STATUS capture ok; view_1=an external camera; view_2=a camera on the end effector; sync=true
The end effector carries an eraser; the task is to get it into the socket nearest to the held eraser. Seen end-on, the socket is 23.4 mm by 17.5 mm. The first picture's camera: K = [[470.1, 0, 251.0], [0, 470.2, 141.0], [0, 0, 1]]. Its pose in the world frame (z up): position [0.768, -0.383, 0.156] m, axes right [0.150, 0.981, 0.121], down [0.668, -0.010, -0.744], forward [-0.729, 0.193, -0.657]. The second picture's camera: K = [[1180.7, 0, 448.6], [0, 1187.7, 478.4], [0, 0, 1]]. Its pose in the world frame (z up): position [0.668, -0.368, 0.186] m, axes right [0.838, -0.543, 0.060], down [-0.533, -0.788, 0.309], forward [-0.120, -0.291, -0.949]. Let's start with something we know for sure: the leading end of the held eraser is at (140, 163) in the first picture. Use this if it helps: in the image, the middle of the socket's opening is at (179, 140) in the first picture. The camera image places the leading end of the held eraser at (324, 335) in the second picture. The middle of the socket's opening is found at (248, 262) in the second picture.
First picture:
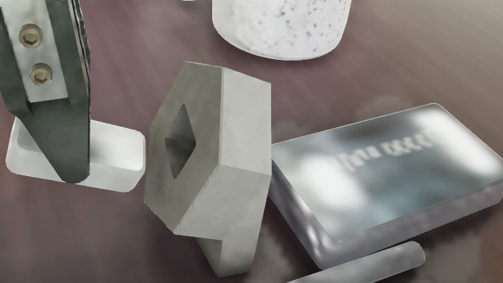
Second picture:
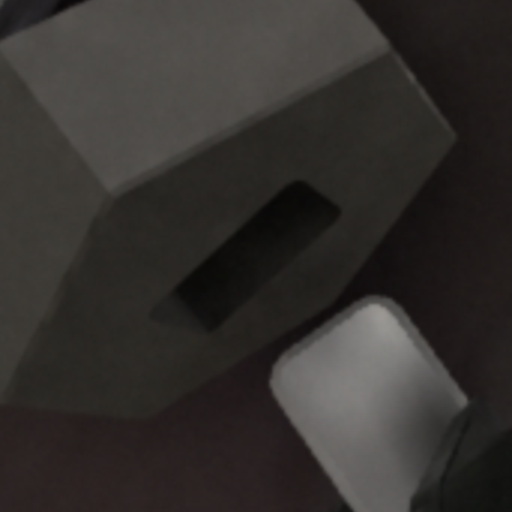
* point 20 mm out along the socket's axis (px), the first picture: (123, 127)
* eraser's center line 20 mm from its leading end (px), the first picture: (82, 151)
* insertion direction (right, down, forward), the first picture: [0.82, 0.22, 0.53]
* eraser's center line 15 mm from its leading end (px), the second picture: (392, 431)
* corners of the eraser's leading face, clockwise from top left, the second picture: (263, 362), (375, 284), (380, 311), (277, 383)
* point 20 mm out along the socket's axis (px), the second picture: (351, 394)
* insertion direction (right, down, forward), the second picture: [-0.61, -0.78, 0.14]
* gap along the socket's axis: 8 mm
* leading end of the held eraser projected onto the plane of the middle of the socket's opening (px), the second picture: (286, 287)
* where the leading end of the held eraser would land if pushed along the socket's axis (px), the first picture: (162, 167)
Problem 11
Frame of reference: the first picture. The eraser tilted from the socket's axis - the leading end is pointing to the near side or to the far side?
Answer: near side
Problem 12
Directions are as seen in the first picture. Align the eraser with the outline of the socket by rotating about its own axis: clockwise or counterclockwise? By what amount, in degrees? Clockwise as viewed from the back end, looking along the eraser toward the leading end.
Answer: 14.0° counterclockwise
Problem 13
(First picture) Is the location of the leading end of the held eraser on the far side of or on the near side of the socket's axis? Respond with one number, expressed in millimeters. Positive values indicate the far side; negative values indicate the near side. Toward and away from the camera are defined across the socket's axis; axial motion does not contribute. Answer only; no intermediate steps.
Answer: 10
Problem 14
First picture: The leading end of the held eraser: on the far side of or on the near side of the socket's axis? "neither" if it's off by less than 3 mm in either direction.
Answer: far side
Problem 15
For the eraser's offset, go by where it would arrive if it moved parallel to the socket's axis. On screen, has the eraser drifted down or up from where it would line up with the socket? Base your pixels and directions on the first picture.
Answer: Down
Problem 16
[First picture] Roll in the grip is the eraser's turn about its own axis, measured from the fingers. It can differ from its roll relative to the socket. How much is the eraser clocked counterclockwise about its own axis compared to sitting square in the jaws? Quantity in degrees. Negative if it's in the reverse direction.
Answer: -21.4
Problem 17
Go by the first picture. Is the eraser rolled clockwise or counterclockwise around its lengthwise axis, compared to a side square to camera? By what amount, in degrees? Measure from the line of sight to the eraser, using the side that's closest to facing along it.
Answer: 35.5° counterclockwise
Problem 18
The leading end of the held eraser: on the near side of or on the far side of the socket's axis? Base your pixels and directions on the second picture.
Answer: far side
